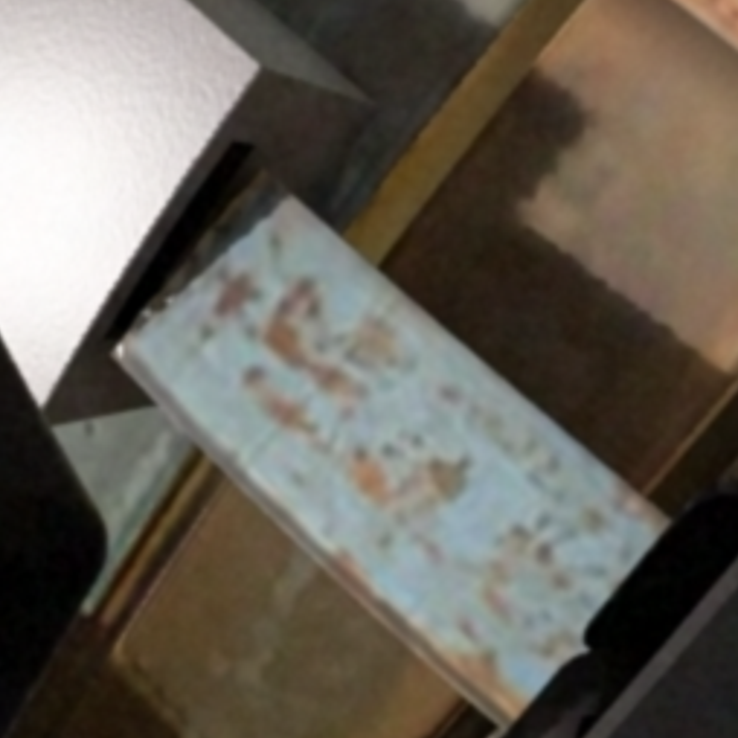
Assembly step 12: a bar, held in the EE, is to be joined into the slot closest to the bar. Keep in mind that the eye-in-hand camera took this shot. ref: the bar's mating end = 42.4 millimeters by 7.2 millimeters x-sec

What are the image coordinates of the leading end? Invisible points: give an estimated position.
(189, 262)

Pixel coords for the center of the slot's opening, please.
(175, 243)

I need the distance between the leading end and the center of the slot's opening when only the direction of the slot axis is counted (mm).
2.7

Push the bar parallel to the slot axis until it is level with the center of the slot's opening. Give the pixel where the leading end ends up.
(179, 253)

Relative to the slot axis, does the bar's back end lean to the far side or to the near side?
near side

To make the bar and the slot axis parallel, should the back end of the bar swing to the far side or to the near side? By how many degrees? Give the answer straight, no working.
4 deg to the far side

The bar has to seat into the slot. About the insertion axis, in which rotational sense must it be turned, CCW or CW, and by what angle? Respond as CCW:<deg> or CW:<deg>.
CCW:14

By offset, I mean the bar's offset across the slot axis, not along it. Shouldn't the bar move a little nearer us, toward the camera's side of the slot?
Yes

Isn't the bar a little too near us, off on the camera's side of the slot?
No

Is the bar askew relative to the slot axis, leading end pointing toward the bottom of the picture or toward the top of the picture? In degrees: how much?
0 deg
